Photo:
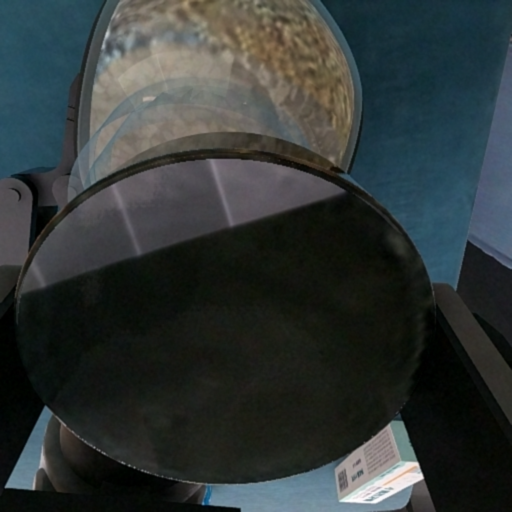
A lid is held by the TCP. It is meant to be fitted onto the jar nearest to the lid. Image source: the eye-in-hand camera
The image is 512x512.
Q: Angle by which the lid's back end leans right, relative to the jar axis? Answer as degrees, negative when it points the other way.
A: -1
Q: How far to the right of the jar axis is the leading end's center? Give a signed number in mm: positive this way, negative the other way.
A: 9
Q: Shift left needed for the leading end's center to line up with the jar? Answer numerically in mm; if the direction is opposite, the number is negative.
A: 9
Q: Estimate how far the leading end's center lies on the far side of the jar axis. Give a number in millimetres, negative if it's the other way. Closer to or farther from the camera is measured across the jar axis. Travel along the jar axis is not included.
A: 1
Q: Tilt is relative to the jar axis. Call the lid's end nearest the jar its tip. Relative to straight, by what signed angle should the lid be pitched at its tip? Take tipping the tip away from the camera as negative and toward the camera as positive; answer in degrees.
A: +17°
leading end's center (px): (233, 301)
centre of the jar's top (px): (200, 233)
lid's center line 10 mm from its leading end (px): (231, 332)
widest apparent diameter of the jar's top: 261 px
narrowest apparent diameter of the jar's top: 204 px
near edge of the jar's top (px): (209, 104)
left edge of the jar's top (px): (68, 216)
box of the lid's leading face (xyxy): [65, 131, 394, 413]
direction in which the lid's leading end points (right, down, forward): [-0.03, -0.44, 0.90]
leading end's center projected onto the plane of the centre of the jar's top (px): (237, 239)
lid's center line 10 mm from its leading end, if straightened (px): (230, 344)
